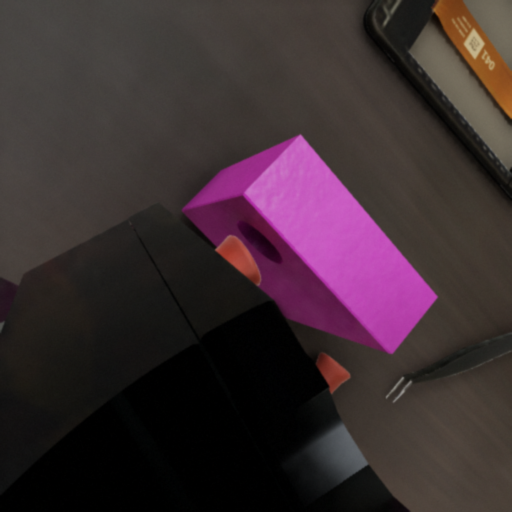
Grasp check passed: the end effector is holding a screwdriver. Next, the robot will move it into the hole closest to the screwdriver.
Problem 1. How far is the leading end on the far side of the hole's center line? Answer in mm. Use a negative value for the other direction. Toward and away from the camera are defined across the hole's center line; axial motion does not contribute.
-3
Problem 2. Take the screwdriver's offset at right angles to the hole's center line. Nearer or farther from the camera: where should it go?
farther
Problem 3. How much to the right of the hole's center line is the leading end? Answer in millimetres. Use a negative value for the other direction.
0
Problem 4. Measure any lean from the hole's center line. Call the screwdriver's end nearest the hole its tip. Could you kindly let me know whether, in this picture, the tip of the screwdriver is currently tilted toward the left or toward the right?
The tip is tilted toward the right.
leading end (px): (246, 259)
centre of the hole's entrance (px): (259, 242)
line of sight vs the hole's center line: 75.7°
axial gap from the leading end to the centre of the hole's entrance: 7 mm
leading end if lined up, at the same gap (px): (243, 259)
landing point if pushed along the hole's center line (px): (262, 241)
